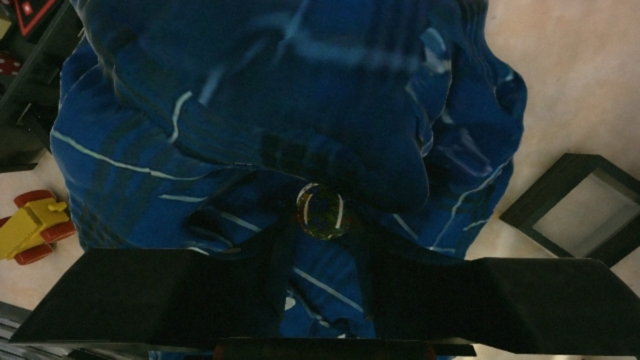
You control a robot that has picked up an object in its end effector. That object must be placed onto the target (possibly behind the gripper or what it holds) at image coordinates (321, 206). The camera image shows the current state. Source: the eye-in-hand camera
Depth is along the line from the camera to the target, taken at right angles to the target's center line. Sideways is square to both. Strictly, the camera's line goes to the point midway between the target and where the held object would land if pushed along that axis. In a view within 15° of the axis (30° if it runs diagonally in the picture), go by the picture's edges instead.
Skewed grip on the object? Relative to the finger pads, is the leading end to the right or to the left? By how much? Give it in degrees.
Unclear from this view: somewhere between 6 degrees left and 37 degrees right. A closer look or another angle would help.
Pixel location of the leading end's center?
(325, 211)
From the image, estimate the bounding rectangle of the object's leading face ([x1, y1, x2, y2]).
[296, 183, 354, 238]
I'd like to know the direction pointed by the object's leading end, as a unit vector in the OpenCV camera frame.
[0.02, -0.20, 0.98]
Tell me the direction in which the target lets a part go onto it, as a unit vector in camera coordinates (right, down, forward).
[0.15, -0.19, 0.97]
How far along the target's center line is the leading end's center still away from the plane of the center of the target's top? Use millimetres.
12.7 mm
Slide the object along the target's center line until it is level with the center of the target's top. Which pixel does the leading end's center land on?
(327, 206)
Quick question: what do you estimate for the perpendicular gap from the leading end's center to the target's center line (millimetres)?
4.7 mm
